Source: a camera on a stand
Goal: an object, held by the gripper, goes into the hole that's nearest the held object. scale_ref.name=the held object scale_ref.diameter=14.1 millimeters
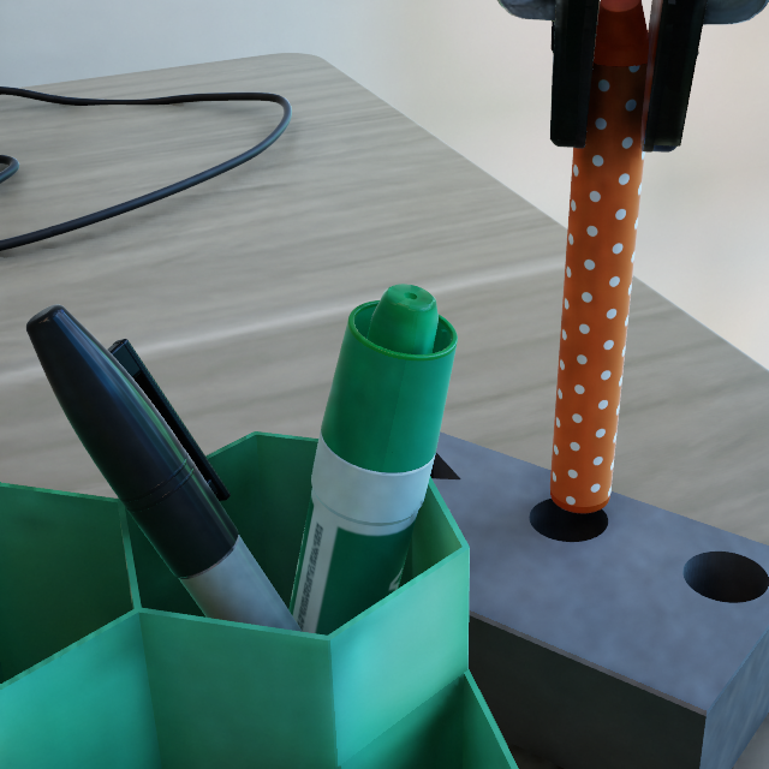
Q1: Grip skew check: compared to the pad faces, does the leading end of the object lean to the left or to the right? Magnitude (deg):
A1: Right, 1°

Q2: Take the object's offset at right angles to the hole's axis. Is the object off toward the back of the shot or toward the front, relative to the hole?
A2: Toward the back

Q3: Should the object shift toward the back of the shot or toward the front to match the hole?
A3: Toward the front

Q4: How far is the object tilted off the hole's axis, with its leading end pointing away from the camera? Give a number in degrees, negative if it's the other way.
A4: 4

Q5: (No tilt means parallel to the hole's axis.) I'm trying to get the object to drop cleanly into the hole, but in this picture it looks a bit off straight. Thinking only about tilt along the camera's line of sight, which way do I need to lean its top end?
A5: Away from the camera

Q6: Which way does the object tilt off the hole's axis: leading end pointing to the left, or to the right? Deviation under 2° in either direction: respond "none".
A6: none

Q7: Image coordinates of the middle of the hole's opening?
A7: x=568, y=518

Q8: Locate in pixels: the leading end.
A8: x=579, y=496

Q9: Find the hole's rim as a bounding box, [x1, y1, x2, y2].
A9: [529, 497, 608, 541]

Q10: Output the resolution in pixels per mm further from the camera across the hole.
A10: 2.5

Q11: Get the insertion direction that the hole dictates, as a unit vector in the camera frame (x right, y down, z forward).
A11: [0.02, 0.87, 0.49]

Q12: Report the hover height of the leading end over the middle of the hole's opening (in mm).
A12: 3.2 mm

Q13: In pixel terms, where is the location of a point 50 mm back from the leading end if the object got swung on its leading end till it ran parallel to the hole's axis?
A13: x=591, y=304

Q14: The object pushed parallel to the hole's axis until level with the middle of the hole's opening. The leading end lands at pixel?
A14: x=579, y=507

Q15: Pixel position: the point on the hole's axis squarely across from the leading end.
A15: x=569, y=507

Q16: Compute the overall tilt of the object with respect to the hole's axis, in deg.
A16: 4°
